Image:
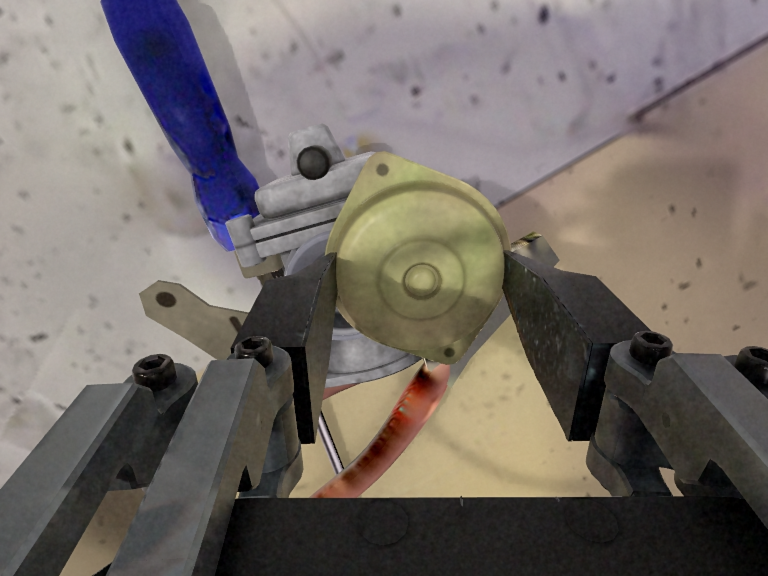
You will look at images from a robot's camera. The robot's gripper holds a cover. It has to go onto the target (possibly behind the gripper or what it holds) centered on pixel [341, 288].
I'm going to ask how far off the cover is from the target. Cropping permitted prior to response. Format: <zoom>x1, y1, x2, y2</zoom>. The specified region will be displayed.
<zoom>150, 40, 560, 450</zoom>
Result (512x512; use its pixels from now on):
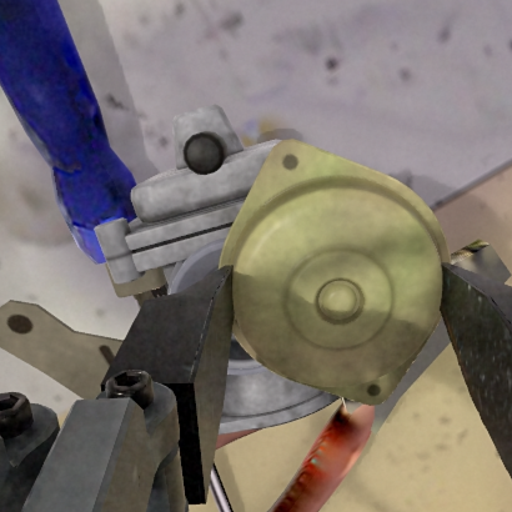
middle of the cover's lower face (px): (334, 283)
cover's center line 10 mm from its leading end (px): (339, 298)
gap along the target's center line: 6 mm
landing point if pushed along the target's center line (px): (332, 276)
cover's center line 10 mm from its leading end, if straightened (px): (339, 296)
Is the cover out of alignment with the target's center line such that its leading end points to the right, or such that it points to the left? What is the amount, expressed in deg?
0.5° right
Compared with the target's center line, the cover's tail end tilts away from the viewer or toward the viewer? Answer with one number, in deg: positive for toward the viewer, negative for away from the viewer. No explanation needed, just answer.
-3.2
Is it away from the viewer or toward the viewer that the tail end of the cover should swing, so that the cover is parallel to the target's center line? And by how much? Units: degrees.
3.2° toward
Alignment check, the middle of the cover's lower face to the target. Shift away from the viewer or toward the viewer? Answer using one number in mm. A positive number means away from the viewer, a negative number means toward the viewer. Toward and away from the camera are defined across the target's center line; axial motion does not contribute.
+7
